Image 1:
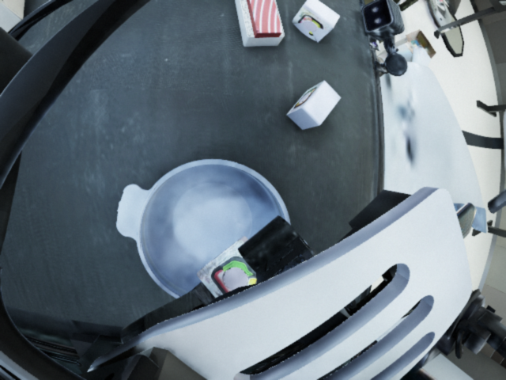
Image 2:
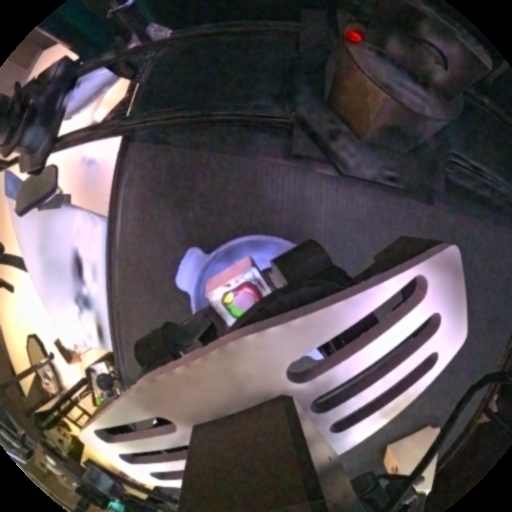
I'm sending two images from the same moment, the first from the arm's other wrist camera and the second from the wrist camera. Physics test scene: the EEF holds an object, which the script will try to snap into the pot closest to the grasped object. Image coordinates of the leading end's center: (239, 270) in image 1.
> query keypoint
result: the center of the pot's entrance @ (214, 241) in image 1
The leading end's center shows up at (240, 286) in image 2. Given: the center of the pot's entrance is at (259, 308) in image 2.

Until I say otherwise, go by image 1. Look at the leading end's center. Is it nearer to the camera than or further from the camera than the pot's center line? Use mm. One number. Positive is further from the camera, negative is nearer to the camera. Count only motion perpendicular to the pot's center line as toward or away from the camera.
22.1
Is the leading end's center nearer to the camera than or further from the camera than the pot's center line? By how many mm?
further, 22.1 mm
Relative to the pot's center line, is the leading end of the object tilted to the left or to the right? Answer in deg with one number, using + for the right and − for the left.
13
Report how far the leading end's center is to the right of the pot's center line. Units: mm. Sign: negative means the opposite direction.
13.1
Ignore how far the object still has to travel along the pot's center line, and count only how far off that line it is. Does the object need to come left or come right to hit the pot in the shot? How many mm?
Left, 13.1 mm
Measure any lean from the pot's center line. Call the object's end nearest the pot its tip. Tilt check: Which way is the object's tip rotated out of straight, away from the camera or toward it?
The tip is rotated 16° away from the camera.
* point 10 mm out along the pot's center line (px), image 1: (215, 246)
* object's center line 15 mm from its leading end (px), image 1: (237, 276)
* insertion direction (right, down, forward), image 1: [-0.20, -0.13, 0.97]
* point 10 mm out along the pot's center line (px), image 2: (259, 313)
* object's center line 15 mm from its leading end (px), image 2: (242, 296)
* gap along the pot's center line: 11.1 mm
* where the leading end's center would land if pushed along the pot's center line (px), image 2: (242, 283)
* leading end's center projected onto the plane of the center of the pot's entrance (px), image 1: (237, 263)
